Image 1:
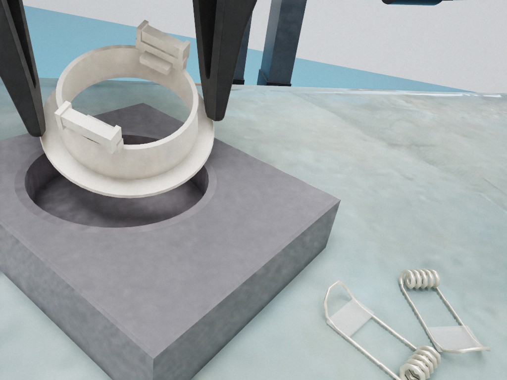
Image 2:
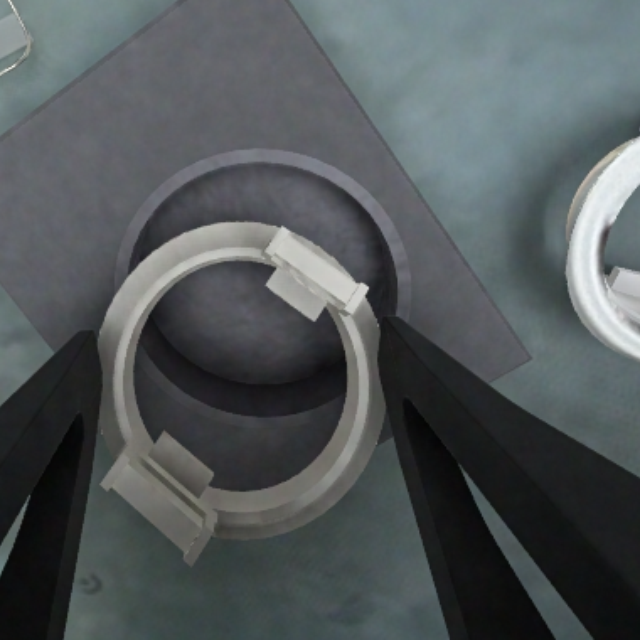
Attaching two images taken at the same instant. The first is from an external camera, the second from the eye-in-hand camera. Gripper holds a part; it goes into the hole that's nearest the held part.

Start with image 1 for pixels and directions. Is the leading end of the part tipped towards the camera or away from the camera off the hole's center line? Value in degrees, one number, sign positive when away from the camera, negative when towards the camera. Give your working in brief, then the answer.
If it were straight, the part would be seen about 65° from end-on
It's seen about 38° from end-on
Its rear end leans 65 - 38 = 27° towards the camera, so its leading end points away from the camera
Answer: 27
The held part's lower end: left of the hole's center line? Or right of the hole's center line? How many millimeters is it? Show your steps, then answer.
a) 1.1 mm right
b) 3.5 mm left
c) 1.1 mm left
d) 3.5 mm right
Leading end at (131, 126), hole at (122, 173)
Gap along the axis ≈ 14.6 mm
Pushed straight in, it lands at (131, 160)
Its miss has a component of 9.7 px right
Scale that way ≈ 2.74 px/mm
Offset = 9.7 / 2.74 = 3.5 mm
Answer: d
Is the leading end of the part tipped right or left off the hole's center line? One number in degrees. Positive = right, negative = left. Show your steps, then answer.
Leading end at (131, 126)
20 mm back along its center line: (129, 89)
If it were straight, that would be at (130, 73)
The difference has a component of 1.4 px left
At about 3.07 px/mm, that's 1.4 / 3.07 = 0.5 mm
Its rear end leans asin(0.5 / 20) = 1° that way, so its leading end points right
Answer: 1
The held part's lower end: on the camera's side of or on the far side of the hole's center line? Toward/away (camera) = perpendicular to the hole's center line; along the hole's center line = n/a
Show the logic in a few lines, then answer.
Image 1: leading end at (131, 126), hole at (122, 173)
Image 2: leading end at (239, 366), hole at (259, 295)
Let g be the gap along the axis, d the offset away from image 1's camera, and s the offset to the right in image 1
s ≈ 3.5 mm
In image 1 it looks 17.6 mm out along the axis: 0.85 g + 0.52 d - 0.01 s = 17.6
In image 2 it looks 14.8 mm out along the axis: 0.41 g + 0.91 d - 0.04 s = 14.8
Solving: g = 14.8 mm, d = 9.8 mm
Answer: far side
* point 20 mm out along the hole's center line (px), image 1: (121, 123)
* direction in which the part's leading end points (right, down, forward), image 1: [-0.22, 0.49, 0.84]
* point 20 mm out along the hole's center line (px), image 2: (259, 338)
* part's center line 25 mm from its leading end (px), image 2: (240, 380)
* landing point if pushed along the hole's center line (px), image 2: (242, 332)
